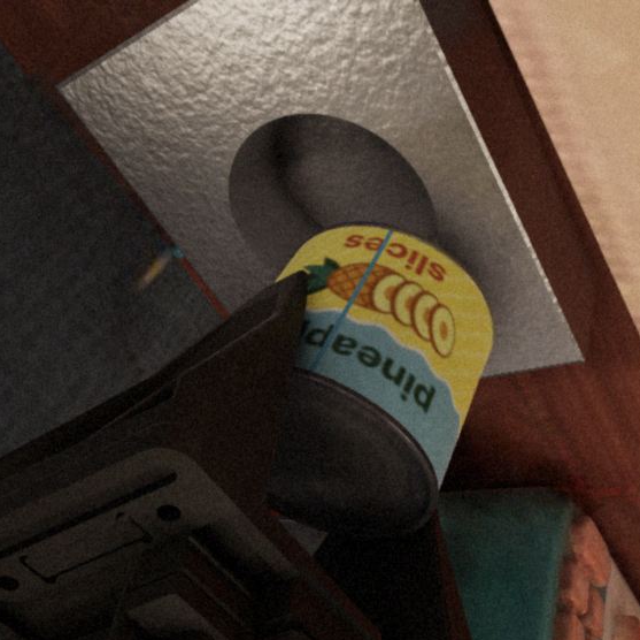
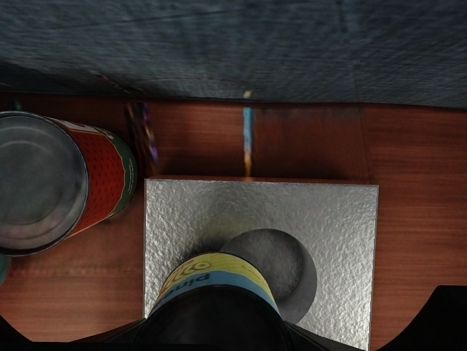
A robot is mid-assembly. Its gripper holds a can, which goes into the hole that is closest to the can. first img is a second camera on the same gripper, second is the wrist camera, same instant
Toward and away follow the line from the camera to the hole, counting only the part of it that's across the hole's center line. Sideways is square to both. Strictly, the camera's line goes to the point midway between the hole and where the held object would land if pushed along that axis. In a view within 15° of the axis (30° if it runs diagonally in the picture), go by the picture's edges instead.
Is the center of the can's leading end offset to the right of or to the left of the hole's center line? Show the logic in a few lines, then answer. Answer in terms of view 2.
Leading end at (215, 309), hole at (263, 282)
Gap along the axis ≈ 13.6 mm
Pushed straight in, it lands at (216, 298)
Its miss has a component of 49.0 px to the left
Scale that way ≈ 1.68 px/mm
Offset = 49.0 / 1.68 = 29.2 mm
Final answer: left
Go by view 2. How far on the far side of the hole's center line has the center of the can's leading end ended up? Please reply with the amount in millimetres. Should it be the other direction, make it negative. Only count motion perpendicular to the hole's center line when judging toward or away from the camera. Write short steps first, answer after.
View 2: leading end at (215, 309), hole at (263, 282)
View 1: leading end at (387, 312), hole at (329, 219)
Let g be the gap along the axis, d the offset away from view 2's camera, and s the offset to the right in view 2
s ≈ -29.1 mm
In view 2 it looks 4.8 mm out along the axis: 0.4 g + 0.9 d + 0.17 s = 4.8
In view 1 it looks 12.7 mm out along the axis: 0.64 g - 0.73 d - 0.25 s = 12.7
Solving: g = 13.8 mm, d = 4.7 mm
Final answer: +4.7
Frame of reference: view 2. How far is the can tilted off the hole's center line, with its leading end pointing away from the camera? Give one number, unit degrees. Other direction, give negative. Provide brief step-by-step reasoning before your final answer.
If it were straight, the can would be seen about 27° from end-on
It's seen about 23° from end-on
Its tail end leans 27 - 23 = 4° nearer to the camera, so its leading end points further from the camera
Final answer: +4
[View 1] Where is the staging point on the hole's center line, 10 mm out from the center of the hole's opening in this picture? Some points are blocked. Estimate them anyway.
(317, 238)
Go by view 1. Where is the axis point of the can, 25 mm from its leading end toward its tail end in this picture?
(357, 372)
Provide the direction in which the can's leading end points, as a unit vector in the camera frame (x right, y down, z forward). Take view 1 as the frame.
[0.34, -0.67, 0.66]
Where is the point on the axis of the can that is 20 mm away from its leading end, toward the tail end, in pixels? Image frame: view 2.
(214, 327)
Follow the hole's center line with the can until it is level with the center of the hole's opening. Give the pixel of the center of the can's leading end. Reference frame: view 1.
(401, 284)
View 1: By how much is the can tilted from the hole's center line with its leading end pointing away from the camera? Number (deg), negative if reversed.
-3
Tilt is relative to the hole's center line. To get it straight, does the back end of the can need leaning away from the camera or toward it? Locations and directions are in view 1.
Toward the camera
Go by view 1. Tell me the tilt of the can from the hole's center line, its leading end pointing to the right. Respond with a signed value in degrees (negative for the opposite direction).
+1
